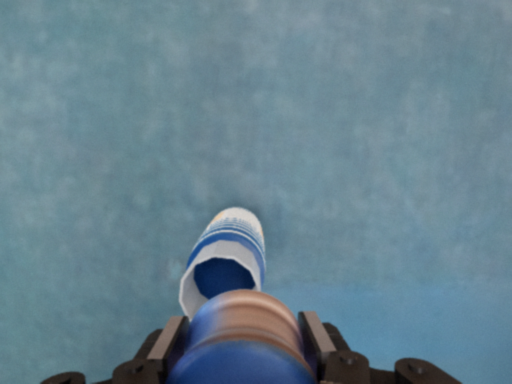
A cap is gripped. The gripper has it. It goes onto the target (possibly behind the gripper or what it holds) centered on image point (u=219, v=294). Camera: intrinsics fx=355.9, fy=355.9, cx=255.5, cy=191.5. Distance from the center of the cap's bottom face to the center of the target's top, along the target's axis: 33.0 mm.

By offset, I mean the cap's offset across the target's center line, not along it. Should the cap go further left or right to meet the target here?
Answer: left
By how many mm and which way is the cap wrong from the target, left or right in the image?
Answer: 14.0 mm right
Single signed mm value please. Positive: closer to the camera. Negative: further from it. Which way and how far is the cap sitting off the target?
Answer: -6.5
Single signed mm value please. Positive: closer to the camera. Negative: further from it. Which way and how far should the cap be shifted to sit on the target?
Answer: 6.5
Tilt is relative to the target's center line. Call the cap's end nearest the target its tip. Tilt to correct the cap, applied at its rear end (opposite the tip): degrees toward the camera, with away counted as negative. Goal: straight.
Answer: 5°
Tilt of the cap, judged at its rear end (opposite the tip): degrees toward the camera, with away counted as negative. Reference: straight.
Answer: -5°
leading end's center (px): [244, 344]
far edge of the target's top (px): [214, 334]
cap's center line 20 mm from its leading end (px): [243, 377]
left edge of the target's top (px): [178, 288]
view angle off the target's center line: 21°
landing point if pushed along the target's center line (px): [246, 311]
